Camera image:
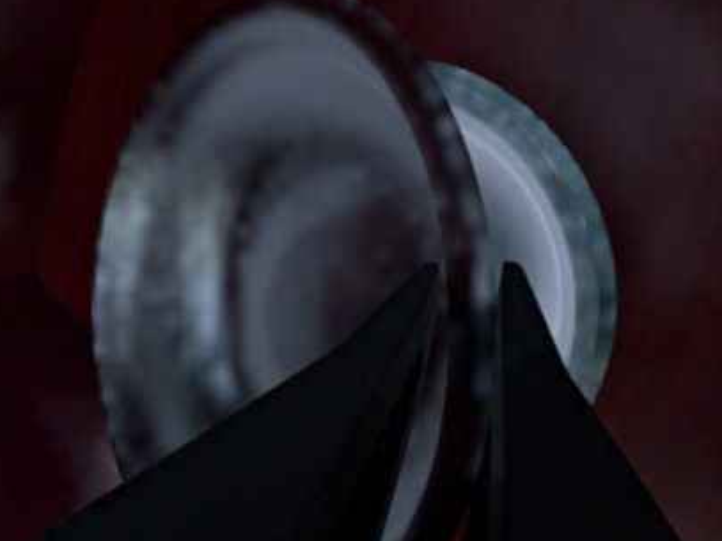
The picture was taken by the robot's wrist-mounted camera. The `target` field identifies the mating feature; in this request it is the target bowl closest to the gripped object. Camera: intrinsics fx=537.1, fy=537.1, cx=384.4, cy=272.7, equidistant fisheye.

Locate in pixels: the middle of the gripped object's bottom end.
(322, 313)
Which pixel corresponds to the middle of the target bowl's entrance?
(361, 300)
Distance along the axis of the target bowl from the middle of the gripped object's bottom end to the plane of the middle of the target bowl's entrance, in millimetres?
38.0 mm
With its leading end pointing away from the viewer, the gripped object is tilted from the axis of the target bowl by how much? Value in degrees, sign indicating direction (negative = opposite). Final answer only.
-10.3
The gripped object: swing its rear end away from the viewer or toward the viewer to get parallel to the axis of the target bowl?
Toward
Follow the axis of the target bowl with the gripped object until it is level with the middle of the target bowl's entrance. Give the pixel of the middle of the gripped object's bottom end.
(377, 292)
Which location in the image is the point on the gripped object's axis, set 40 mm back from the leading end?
(214, 316)
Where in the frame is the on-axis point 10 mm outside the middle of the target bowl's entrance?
(347, 305)
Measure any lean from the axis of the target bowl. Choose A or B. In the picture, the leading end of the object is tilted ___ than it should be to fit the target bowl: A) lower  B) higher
A
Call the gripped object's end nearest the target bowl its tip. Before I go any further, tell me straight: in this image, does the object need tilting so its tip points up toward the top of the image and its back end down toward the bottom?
Yes
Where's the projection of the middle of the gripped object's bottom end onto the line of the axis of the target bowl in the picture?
(304, 322)
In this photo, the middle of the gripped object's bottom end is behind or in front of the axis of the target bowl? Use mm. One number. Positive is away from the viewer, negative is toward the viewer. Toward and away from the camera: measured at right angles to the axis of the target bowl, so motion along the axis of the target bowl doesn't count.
-8.0
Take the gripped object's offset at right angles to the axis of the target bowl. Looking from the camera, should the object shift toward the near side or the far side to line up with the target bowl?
Far side
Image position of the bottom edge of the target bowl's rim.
(436, 486)
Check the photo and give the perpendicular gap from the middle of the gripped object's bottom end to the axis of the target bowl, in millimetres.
8.0 mm
